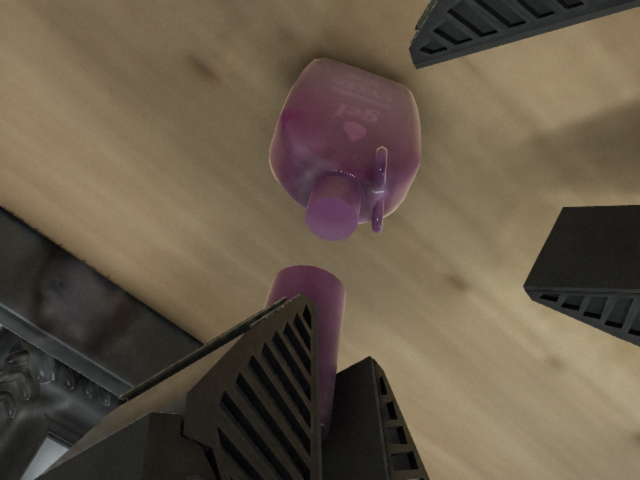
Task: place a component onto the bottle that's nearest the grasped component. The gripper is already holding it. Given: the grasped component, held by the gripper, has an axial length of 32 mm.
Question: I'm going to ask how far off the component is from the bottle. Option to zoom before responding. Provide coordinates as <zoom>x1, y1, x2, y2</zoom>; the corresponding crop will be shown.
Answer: <zoom>240, 150, 430, 340</zoom>
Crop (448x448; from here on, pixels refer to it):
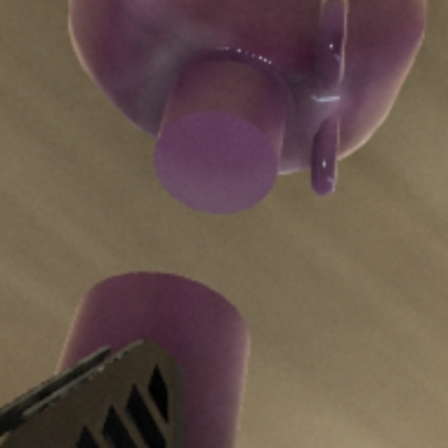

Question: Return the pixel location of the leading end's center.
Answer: [163, 326]

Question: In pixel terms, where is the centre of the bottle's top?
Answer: [215, 163]

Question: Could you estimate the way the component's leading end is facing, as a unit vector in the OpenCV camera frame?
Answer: [0.16, -0.71, 0.68]

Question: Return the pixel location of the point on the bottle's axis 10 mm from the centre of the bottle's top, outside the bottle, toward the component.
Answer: [202, 230]

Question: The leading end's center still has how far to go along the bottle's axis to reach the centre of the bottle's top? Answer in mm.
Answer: 16.1 mm

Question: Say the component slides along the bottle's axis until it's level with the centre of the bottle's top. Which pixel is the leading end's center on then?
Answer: [188, 213]

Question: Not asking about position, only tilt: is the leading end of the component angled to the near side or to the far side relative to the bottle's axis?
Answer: near side

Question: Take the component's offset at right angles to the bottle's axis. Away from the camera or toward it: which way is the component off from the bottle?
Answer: away

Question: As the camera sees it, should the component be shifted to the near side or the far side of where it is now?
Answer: the near side
